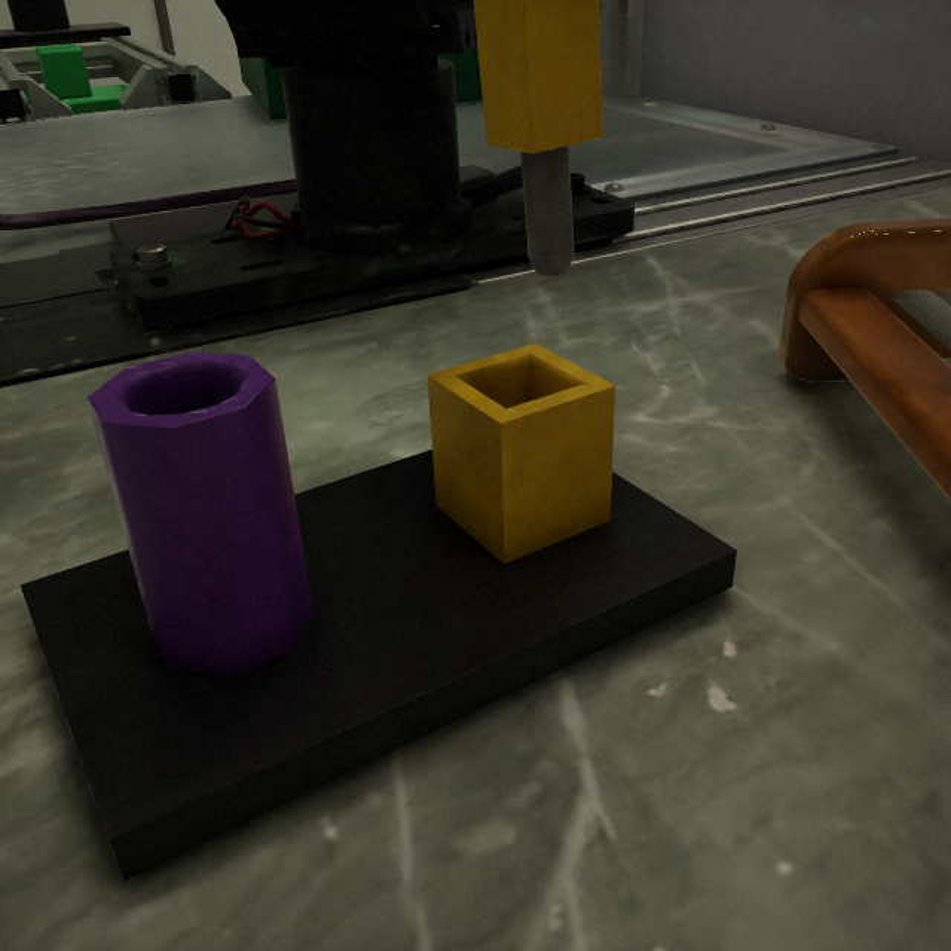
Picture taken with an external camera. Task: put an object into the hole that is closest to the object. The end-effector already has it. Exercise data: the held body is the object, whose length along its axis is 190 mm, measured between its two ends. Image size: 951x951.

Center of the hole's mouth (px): (519, 379)
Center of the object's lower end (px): (552, 272)
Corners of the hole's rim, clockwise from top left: (458, 375), (530, 354), (581, 383), (507, 406)
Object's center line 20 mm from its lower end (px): (544, 154)
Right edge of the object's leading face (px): (571, 270)
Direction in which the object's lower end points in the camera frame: [0.10, 0.87, 0.49]
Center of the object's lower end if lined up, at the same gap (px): (517, 268)
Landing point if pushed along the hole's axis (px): (552, 384)

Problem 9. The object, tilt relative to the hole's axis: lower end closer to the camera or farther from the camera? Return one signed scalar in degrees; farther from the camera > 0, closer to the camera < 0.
-1

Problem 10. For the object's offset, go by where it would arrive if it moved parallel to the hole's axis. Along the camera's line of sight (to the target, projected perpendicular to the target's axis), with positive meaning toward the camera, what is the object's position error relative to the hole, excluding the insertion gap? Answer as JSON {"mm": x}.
{"mm": 2}

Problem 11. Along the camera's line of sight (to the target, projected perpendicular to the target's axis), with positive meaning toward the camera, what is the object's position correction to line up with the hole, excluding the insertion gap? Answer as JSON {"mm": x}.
{"mm": -2}

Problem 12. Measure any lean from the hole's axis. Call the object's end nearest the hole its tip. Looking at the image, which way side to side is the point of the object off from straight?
Right

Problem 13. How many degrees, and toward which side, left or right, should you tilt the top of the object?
4 degrees, right
